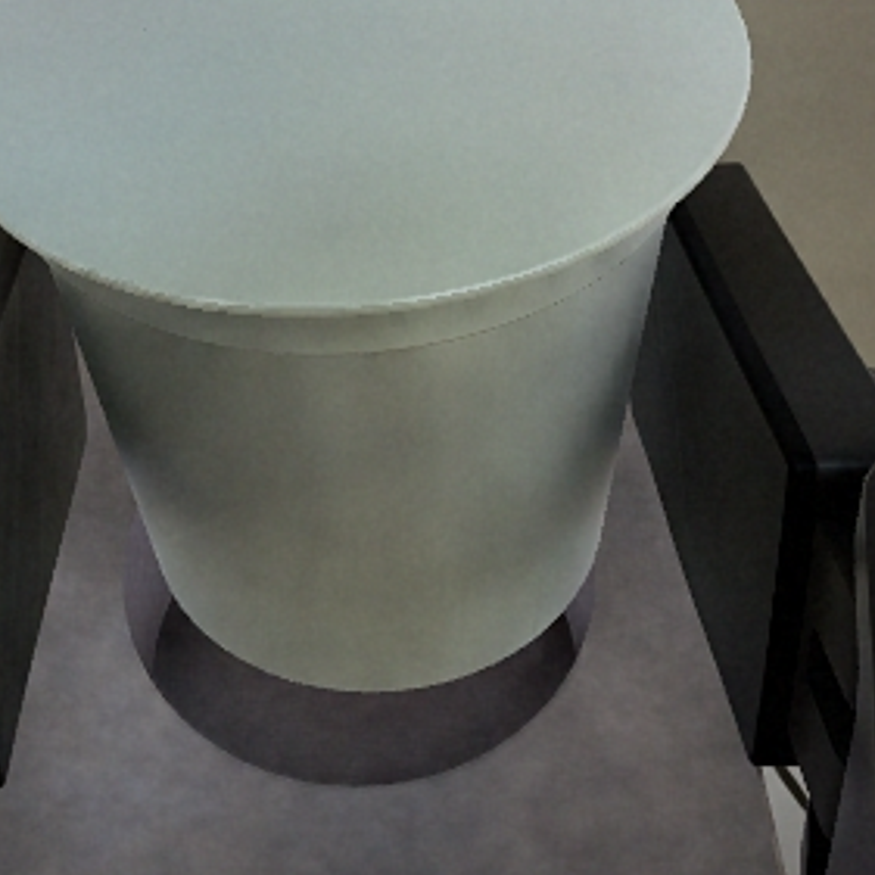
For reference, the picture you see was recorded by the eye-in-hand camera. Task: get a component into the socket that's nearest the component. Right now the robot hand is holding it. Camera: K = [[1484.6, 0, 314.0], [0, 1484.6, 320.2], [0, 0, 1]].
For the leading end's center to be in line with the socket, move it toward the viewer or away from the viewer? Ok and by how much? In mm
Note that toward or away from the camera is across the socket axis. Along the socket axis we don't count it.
toward, 0.1 mm
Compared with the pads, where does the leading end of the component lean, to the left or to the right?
right
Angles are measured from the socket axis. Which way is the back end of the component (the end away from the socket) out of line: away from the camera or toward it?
Away from the camera
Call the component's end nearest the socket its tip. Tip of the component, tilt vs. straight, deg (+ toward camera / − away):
8.0°
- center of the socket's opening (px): (357, 558)
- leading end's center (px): (375, 502)
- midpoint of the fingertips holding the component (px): (353, 281)
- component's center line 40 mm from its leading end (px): (345, 102)
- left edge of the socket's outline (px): (123, 568)
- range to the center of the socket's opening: 13.3 cm
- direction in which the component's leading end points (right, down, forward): [0.08, 0.74, 0.67]
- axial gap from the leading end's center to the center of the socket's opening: 8.7 mm
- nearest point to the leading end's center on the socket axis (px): (354, 504)
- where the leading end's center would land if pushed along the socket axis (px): (377, 556)
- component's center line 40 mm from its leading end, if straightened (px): (362, 156)
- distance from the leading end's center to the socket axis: 1.8 mm
